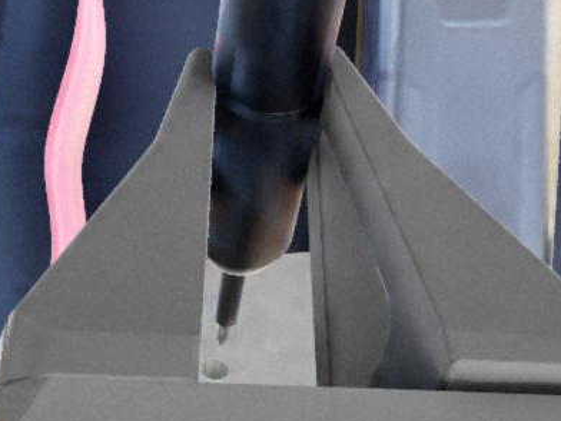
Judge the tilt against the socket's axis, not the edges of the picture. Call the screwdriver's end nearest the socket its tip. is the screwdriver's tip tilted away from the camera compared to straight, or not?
yes

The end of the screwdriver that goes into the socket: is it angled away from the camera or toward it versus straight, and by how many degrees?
Away from the camera, 13.8°

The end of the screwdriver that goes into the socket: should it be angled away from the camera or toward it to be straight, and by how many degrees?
Toward the camera, 13.8°

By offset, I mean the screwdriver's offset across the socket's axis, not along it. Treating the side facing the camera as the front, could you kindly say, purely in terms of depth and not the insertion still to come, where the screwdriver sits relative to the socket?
In front of it
